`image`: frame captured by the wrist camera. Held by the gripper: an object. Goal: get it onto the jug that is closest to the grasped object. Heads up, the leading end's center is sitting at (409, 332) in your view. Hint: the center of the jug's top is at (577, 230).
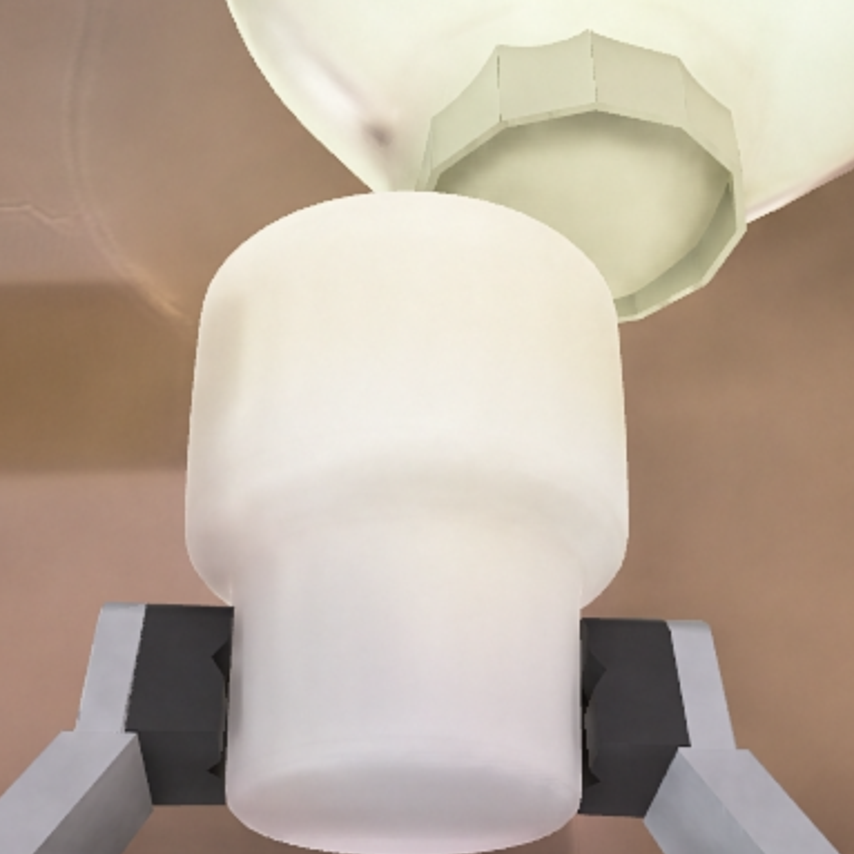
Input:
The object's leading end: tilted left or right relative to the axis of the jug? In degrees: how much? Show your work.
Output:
Leading end at (409, 332)
50 mm back along its center line: (404, 667)
If it were straight, that would be at (403, 671)
The difference has a component of 2.5 px right
At about 8.46 px/mm, that's 2.5 / 8.46 = 0.3 mm
Its back end leans asin(0.3 / 50) = 0° that way
Final answer: 0 deg
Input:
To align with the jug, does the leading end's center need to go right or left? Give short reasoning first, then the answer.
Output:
Leading end at (409, 332), jug at (577, 230)
Gap along the axis ≈ 22.2 mm
Pushed straight on, it lands at (411, 214)
Its miss has a component of 165.4 px left
Scale that way ≈ 6.58 px/mm
Offset = 165.4 / 6.58 = 25.1 mm
Final answer: right
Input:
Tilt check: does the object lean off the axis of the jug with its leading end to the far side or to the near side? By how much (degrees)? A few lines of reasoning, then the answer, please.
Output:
If it were straight, the object would be seen about 53° from end-on
It's seen about 52° from end-on
Its back end leans 53 - 52 = 1° to the near side, so its leading end points to the far side
Final answer: far side, 1 deg
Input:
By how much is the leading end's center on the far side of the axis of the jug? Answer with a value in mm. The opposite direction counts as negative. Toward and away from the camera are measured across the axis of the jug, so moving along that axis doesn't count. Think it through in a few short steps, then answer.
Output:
Leading end at (409, 332), jug at (577, 230)
Gap along the axis ≈ 22.2 mm
Pushed straight on, it lands at (411, 214)
Its miss has a component of 23.5 px to the near side
Scale that way ≈ 4.44 px/mm
Offset = 23.5 / 4.44 = 5.3 mm
Final answer: -5.3
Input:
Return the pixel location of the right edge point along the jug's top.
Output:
(748, 223)
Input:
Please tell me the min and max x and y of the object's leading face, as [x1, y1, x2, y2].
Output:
[203, 186, 615, 441]
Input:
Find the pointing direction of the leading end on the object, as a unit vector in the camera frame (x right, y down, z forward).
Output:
[0.01, -0.83, 0.56]
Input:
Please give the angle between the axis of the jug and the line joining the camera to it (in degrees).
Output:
49 deg
